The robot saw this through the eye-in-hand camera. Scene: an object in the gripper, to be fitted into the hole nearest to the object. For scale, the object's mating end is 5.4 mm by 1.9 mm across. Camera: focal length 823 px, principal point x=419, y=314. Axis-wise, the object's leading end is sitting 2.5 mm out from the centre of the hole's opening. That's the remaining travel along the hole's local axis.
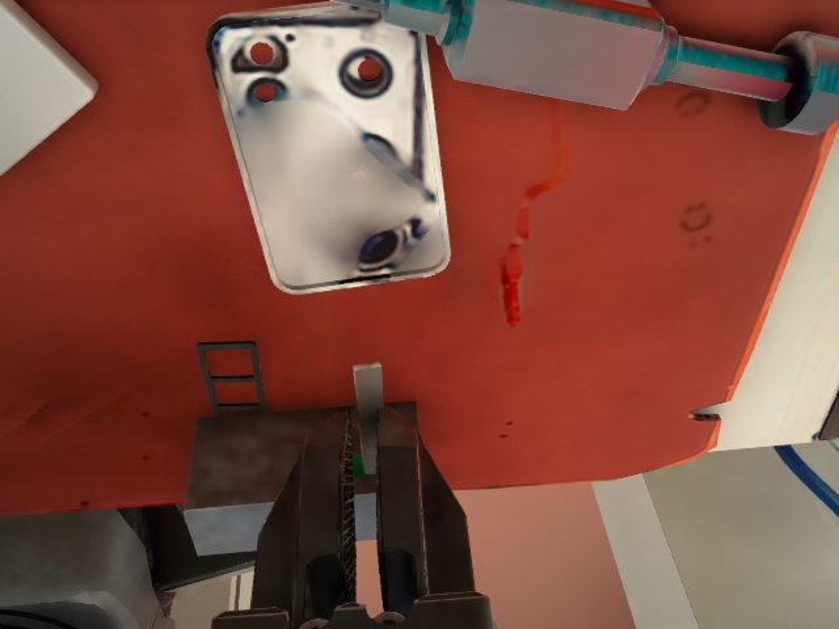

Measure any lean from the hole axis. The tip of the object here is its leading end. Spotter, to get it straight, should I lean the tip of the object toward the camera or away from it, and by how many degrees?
Away from the camera, 9°

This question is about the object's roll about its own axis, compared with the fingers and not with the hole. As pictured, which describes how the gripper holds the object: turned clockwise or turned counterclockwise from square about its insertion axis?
It's held turned counterclockwise from square.

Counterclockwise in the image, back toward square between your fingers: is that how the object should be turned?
No

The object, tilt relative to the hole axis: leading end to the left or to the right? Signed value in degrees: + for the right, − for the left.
-1

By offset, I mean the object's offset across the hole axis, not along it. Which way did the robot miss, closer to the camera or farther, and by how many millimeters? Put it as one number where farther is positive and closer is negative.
-5 mm

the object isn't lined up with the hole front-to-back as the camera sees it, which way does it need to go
back, away from the camera

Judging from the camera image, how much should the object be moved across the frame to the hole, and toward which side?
4 mm toward the left

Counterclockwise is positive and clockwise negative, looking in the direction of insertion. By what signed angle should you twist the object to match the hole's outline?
-13°

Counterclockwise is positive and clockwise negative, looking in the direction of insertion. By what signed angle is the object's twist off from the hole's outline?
+13°
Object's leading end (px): x=376, y=473
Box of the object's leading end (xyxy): [365, 469, 386, 478]
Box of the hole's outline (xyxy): [338, 454, 379, 478]
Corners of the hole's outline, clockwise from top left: x=338, y=457, x=378, y=454, x=379, y=474, x=338, y=478
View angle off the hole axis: 39°
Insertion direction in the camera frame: [0.02, 0.75, 0.66]
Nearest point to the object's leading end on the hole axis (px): x=358, y=459
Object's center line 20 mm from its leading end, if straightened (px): x=371, y=416
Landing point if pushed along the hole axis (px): x=376, y=480
